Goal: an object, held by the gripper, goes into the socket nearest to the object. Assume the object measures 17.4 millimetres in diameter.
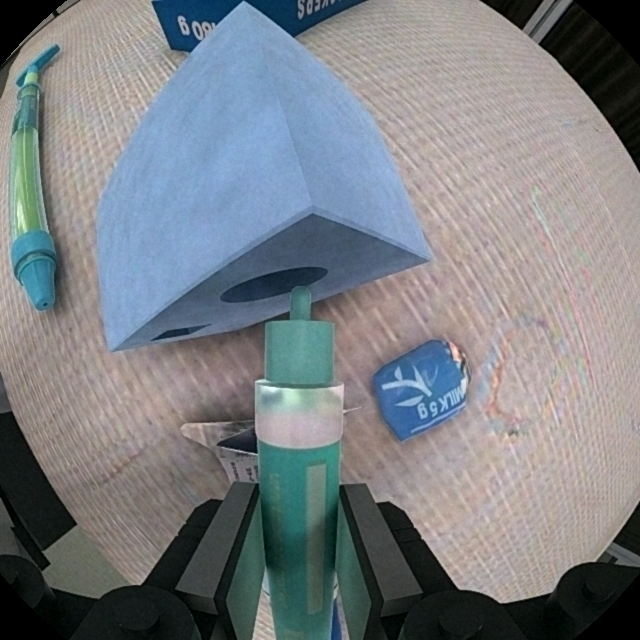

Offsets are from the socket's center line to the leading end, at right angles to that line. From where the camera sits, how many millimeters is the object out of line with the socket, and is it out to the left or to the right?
5.2 mm, to the right
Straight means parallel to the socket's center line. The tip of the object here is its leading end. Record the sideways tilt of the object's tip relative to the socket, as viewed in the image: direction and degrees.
Right, 16°
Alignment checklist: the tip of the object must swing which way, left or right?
left
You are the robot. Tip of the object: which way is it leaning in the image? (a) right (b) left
a
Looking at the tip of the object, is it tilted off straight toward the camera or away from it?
Away
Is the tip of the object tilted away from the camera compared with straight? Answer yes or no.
yes
